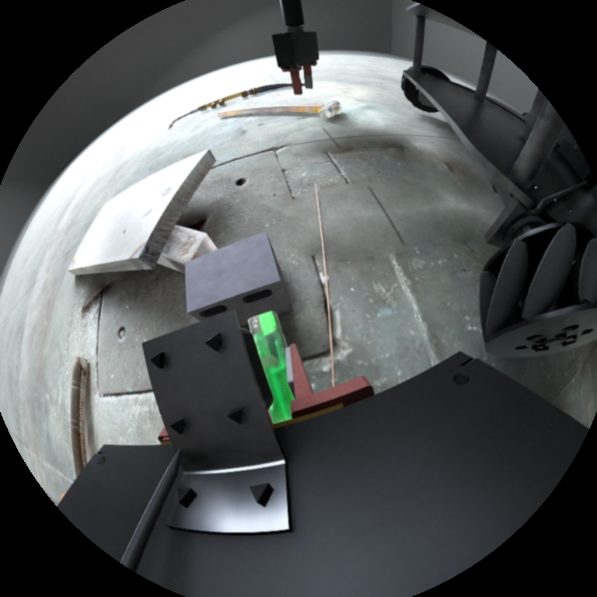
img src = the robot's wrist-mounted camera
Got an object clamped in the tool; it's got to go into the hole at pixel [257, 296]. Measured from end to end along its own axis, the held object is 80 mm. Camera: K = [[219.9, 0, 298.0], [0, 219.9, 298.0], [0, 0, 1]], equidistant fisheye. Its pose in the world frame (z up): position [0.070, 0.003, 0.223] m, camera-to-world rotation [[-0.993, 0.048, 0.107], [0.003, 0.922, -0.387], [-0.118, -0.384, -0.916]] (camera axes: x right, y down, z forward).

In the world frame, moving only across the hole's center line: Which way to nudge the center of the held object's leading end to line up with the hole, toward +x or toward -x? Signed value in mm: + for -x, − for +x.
-2.9
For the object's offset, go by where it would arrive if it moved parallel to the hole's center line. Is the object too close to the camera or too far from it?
Too close
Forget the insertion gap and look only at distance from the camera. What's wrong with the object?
Too close to the camera.
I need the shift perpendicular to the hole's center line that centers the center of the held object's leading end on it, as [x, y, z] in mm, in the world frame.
[2.9, 0.9, -15.5]
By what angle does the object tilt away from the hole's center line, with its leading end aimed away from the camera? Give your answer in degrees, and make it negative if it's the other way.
5
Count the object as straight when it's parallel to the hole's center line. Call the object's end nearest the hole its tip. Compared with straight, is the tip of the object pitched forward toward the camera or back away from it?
The tip is pitched back away from the camera.
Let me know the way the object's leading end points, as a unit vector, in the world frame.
[0.31, -0.95, -0.09]
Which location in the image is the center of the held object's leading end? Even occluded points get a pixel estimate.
(262, 317)
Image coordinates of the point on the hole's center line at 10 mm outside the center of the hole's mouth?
(259, 307)
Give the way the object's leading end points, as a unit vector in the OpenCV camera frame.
[-0.30, -0.83, 0.48]
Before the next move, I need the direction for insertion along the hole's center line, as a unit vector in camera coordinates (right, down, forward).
[-0.28, -0.87, 0.40]
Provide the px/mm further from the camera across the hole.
0.5
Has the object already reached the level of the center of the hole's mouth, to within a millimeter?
no
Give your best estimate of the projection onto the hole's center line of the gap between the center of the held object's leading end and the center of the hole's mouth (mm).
25.5
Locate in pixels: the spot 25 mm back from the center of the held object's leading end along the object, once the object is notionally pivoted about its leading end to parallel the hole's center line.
(270, 350)
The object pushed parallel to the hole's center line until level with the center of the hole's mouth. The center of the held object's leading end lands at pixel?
(255, 287)
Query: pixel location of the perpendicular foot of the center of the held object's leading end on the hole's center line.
(264, 324)
